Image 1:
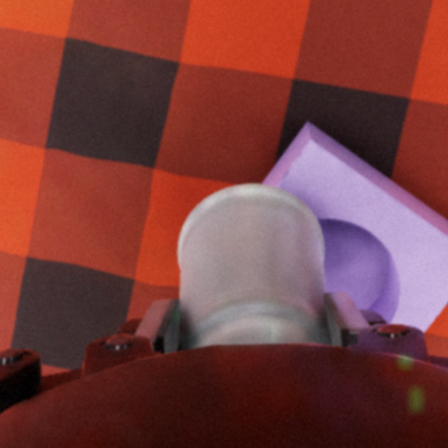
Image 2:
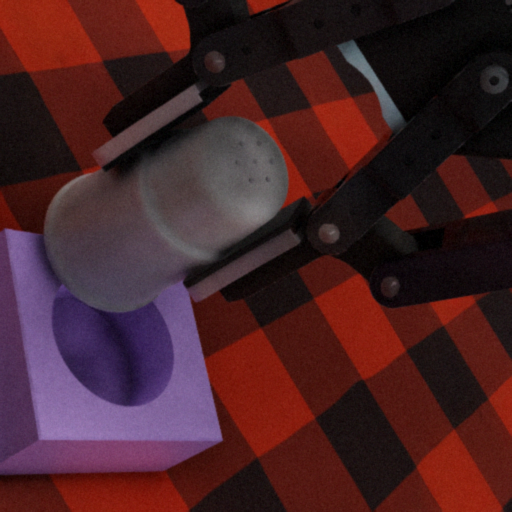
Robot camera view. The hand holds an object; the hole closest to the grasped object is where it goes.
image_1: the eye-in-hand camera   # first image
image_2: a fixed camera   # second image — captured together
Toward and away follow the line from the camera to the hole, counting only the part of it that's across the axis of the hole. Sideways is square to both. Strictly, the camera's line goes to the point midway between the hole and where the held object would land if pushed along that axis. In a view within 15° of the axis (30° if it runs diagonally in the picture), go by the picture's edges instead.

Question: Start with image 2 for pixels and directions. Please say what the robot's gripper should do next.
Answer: Swing the object's back end 5° up in the image and 13° away from the camera, pivoting on its leading end. Shift the object 24 mm down in the image and 14 mm toward the camera. Then slide it straight in.
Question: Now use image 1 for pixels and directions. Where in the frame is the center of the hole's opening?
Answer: (327,288)
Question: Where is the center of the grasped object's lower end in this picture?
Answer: (250,246)
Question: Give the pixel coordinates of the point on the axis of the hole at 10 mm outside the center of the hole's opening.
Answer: (329,303)
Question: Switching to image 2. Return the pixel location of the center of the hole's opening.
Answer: (115,336)
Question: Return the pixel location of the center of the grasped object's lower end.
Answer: (108,243)
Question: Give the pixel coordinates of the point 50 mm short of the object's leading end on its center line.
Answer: (203,190)
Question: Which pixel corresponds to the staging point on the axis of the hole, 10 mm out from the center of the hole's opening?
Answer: (136,322)
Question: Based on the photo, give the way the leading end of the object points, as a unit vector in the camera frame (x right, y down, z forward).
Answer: [-0.61, 0.27, 0.75]
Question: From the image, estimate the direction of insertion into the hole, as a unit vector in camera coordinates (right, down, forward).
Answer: [-0.68, 0.44, 0.59]
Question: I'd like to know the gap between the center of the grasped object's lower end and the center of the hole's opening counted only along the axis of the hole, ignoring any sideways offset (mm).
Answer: 6 mm
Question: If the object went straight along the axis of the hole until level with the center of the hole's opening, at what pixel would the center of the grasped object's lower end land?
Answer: (95,252)
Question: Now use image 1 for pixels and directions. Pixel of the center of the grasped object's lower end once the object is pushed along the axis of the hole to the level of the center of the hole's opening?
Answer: (251,239)
